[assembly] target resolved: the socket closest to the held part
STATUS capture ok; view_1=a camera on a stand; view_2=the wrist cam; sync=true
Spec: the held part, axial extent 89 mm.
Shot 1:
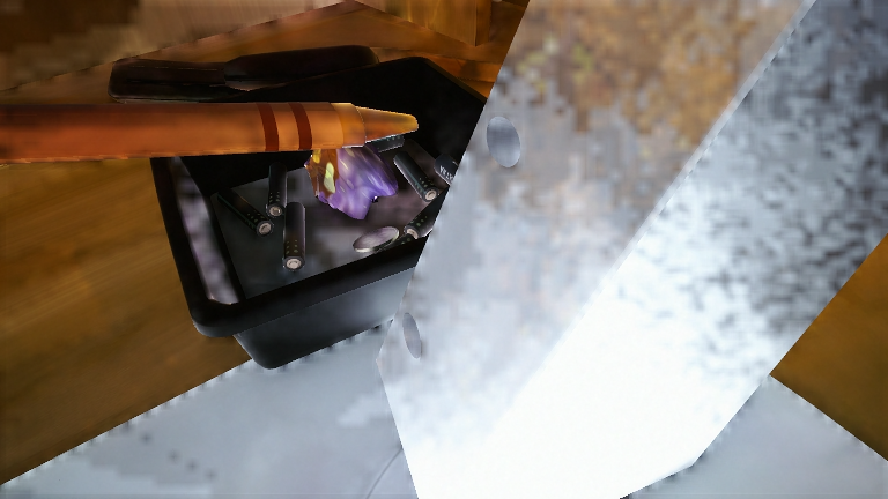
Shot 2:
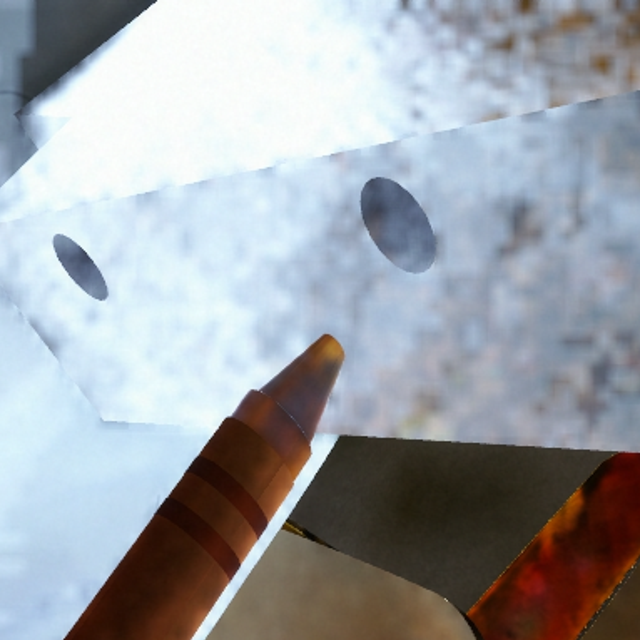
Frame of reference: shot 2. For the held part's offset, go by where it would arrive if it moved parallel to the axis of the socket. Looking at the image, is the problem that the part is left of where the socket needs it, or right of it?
It's right of it.
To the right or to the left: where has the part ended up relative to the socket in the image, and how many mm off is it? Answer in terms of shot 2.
To the right, 0.6 mm
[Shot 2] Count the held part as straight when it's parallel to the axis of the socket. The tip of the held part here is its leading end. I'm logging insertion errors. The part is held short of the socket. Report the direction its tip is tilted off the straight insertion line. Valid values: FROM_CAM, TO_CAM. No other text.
TO_CAM
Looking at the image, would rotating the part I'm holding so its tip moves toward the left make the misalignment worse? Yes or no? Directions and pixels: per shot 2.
No
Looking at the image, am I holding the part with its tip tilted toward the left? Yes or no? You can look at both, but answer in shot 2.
No
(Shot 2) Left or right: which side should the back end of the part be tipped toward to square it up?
Right
